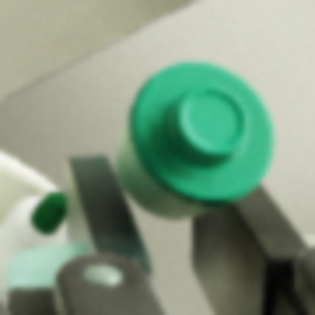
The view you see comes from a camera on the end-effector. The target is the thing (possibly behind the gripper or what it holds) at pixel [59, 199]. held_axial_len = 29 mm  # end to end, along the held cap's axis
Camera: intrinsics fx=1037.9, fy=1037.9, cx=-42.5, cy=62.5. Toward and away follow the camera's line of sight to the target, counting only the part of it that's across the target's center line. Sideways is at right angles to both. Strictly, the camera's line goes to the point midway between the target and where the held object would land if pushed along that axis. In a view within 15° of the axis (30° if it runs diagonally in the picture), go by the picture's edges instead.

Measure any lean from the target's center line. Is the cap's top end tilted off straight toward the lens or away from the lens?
Toward the lens, 23 degrees.

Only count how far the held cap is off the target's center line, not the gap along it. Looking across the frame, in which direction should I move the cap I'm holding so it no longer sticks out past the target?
To the left.

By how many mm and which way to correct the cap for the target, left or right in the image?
10.0 mm left
